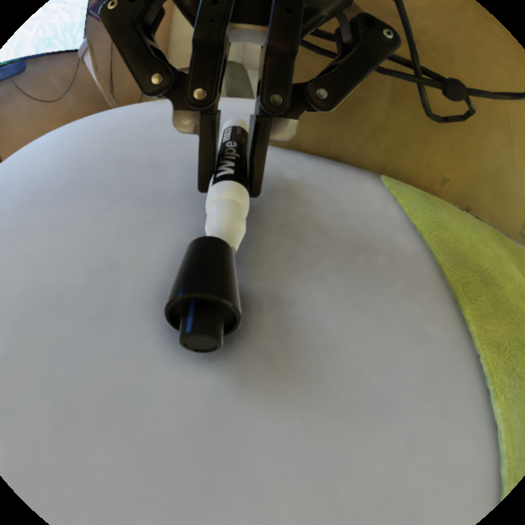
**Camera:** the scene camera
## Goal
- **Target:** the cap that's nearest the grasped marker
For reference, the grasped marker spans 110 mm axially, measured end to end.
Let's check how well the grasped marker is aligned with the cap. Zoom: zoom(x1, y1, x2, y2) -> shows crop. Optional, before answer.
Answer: zoom(160, 150, 310, 300)
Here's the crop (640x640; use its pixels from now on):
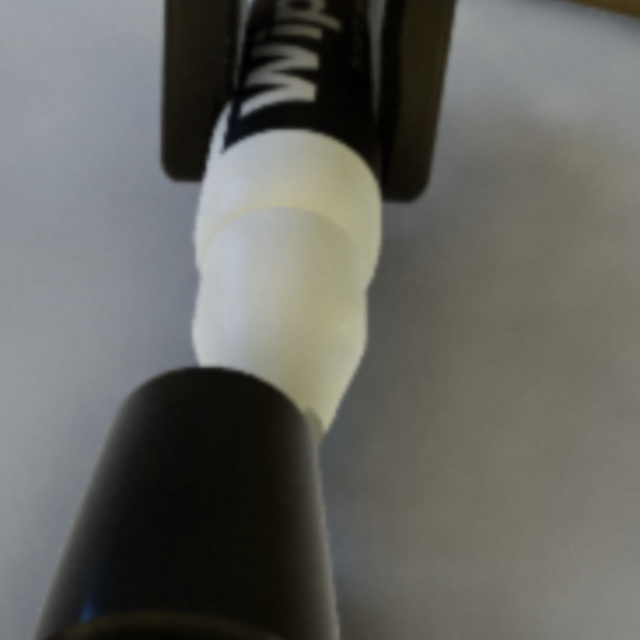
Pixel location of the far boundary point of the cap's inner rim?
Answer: (206,522)
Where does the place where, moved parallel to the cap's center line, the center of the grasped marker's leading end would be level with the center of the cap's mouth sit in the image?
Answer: (269,463)
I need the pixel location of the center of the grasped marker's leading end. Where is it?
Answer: (271,430)
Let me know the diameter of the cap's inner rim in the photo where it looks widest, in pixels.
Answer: 200 px
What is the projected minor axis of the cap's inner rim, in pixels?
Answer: 151 px
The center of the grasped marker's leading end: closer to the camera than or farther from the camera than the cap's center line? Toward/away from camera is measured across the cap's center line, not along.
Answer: farther
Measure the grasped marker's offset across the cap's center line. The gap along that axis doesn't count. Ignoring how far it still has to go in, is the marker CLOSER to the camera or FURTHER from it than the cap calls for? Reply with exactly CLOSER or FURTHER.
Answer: FURTHER
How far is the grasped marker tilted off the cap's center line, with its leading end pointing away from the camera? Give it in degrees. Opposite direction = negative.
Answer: 10
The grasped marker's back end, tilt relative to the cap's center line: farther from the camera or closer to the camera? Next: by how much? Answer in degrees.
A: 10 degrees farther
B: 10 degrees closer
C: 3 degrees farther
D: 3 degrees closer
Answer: B
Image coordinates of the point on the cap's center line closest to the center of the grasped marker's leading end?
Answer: (216,418)
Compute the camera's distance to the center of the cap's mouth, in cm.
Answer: 7.3 cm
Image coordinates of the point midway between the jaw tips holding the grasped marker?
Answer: (296,161)
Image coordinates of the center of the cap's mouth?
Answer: (211,451)
